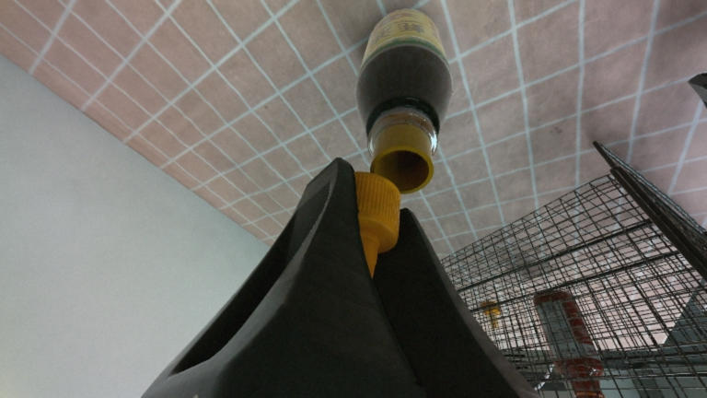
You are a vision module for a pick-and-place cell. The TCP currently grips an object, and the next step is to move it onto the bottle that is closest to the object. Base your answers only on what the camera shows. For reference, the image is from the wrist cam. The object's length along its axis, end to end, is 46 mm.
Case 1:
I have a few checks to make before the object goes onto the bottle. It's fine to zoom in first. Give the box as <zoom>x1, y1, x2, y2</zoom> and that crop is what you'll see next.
<zoom>290, 50, 490, 250</zoom>
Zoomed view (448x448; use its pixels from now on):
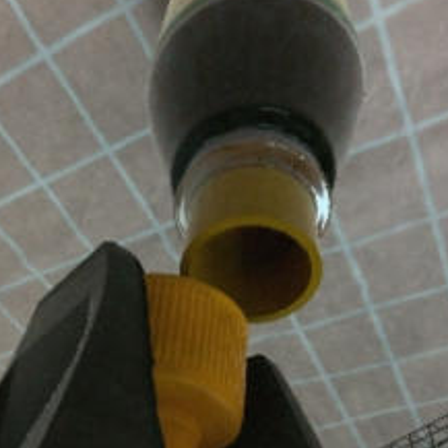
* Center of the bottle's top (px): (249, 274)
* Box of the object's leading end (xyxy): [81, 271, 249, 375]
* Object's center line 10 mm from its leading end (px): (158, 373)
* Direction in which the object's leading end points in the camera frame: [0.13, -0.79, 0.60]
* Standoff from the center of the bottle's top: 6.5 mm
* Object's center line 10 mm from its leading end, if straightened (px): (158, 370)
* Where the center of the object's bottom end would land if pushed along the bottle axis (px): (167, 305)
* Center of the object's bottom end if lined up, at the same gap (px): (249, 299)
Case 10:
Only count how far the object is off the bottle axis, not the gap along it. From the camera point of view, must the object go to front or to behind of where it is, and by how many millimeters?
To front, 9.3 mm
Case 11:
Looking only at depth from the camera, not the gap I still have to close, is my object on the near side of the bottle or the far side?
It's on the far side.
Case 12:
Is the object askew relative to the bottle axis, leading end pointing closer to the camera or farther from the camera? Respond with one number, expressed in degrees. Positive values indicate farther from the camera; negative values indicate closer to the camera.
-6
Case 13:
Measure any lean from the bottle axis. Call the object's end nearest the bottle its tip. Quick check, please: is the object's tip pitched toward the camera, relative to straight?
Yes
